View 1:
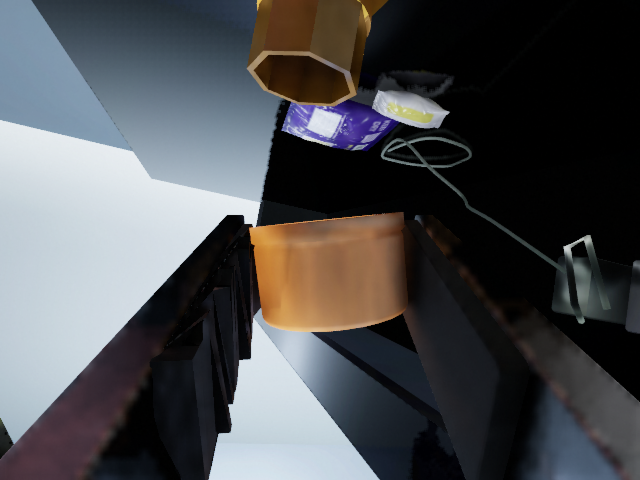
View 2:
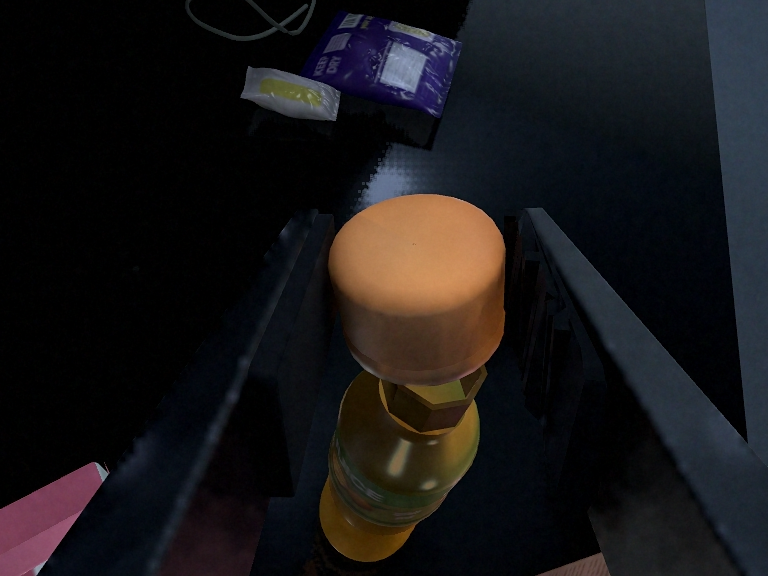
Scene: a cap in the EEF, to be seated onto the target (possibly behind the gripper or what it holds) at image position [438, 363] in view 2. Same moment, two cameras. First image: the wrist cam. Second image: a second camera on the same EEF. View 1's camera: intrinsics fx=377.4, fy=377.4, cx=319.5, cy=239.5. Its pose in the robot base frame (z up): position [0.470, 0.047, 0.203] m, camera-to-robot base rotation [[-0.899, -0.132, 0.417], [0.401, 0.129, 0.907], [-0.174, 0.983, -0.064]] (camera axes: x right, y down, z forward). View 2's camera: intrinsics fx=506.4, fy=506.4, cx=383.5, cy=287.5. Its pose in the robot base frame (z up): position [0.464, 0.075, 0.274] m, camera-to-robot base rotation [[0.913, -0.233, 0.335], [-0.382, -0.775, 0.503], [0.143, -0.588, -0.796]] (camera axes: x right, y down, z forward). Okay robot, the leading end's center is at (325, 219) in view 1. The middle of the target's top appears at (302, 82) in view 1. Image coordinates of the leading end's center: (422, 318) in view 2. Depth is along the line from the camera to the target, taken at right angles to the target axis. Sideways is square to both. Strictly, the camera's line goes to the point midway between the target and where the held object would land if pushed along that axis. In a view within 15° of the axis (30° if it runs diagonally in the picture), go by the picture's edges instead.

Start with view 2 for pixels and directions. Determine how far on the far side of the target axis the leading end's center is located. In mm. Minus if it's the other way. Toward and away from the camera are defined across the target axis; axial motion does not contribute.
-11.4

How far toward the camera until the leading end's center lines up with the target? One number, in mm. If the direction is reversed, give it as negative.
-11.4

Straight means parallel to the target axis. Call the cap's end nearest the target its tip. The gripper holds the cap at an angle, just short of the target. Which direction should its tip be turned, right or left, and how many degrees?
Left, 17 degrees

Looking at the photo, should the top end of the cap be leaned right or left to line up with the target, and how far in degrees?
Right, 17°

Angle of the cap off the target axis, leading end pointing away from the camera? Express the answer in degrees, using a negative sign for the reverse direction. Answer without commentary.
-1

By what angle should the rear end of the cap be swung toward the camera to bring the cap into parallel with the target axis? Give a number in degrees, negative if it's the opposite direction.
1
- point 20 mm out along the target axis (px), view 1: (286, 166)
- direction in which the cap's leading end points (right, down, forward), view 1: [-0.10, -0.99, -0.06]
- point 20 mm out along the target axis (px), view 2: (459, 320)
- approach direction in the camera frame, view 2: [-0.14, 0.59, 0.80]
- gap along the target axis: 31.4 mm
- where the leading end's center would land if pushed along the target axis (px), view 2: (396, 387)
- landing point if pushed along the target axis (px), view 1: (351, 72)

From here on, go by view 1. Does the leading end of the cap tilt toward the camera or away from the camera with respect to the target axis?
toward

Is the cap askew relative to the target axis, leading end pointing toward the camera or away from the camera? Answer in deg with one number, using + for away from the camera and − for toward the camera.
-6
